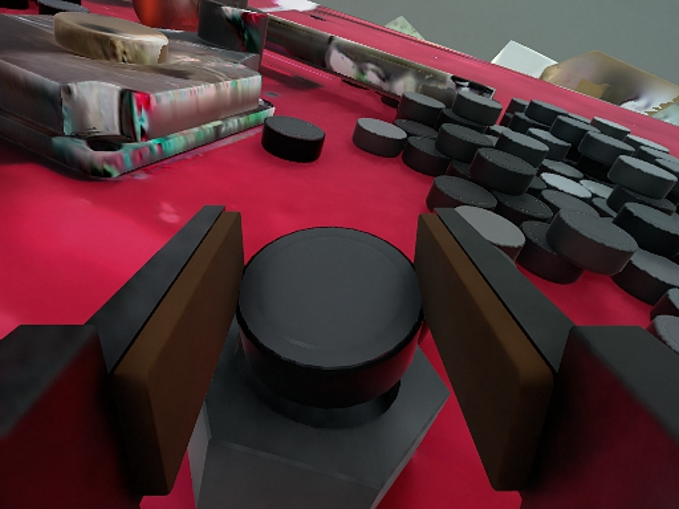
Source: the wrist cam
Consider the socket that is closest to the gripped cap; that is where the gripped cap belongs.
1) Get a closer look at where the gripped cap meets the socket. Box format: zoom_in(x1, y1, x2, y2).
zoom_in(180, 180, 490, 490)
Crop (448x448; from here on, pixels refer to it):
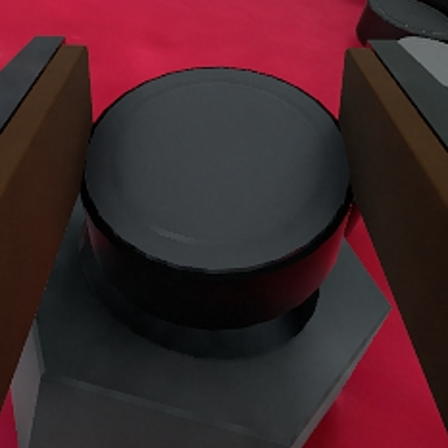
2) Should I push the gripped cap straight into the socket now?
No. Swing the gripped cap's tail end 10° right and 14° farther from the camera, pivoting on its lower end. Then guide it straight in.
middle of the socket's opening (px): [203, 250]
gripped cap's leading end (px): [216, 219]
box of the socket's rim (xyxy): [79, 170, 319, 359]
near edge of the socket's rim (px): [169, 350]
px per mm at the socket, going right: 6.9
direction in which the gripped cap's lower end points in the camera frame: [-0.03, 0.71, 0.70]
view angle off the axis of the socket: 45°
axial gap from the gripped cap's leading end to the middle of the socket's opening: 6.2 mm
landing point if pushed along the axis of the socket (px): [206, 249]
